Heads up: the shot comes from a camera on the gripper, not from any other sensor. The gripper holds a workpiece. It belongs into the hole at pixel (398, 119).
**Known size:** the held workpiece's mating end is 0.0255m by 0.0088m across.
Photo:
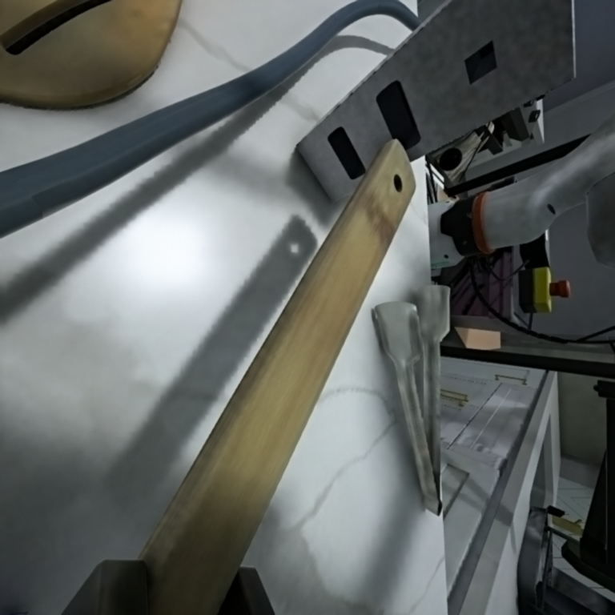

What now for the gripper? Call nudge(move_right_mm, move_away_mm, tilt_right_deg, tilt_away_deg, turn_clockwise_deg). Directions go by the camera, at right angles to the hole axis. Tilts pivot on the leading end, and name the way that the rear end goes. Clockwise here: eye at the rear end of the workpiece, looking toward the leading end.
nudge(-11.4, -5.2, 0, 0, -2)
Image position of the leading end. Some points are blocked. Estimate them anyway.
[401, 163]
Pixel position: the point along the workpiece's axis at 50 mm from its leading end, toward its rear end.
[363, 233]
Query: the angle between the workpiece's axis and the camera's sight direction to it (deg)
29.3°
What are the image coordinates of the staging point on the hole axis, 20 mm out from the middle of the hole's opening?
[385, 140]
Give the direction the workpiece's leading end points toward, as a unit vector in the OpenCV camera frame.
[0.45, -0.79, 0.41]
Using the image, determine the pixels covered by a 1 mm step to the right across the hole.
2.1
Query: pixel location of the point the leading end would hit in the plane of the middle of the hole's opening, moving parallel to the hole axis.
[412, 142]
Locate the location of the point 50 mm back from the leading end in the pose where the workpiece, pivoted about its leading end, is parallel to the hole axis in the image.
[363, 233]
